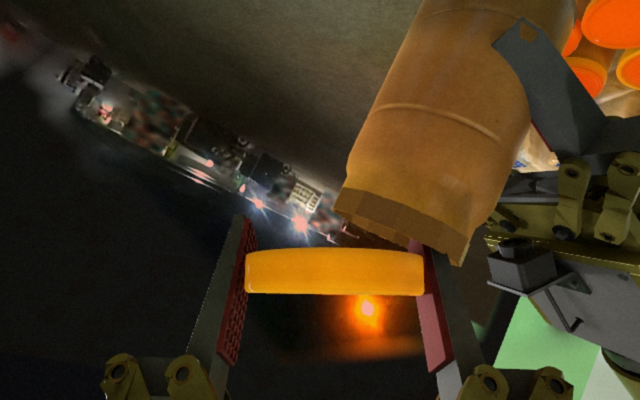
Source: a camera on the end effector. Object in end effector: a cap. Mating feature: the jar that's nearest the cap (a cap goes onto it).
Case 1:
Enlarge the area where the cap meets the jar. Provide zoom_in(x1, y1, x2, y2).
zoom_in(210, 50, 560, 400)
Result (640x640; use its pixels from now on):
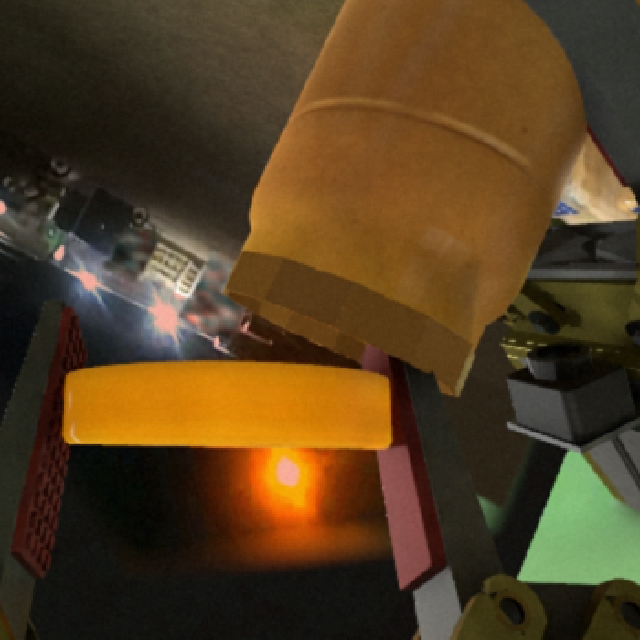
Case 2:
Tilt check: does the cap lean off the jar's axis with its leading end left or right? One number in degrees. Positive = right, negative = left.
-25
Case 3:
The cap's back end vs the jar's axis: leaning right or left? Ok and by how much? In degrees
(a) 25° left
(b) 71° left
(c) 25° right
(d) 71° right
c
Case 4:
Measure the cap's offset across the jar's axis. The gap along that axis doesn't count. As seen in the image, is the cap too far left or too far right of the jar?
Too far left
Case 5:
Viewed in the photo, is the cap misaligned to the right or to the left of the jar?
Left
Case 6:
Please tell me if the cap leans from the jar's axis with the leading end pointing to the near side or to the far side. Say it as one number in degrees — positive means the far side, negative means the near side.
7
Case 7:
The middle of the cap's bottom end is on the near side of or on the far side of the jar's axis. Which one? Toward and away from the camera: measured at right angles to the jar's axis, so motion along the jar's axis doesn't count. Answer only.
near side
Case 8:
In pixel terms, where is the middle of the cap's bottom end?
[225, 383]
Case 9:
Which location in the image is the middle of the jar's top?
[332, 343]
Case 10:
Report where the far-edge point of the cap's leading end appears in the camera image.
[236, 395]
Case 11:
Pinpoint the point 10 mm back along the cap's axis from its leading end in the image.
[225, 426]
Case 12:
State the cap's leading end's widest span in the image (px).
323 px
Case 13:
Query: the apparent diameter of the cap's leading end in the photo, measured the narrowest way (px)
35 px
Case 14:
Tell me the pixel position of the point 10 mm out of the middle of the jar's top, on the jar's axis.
[317, 376]
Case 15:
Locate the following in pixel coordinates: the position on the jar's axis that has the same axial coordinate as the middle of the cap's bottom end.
[299, 415]
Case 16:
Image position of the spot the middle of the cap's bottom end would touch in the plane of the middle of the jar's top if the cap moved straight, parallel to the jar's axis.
[263, 302]
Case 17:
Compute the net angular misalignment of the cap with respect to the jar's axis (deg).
26°
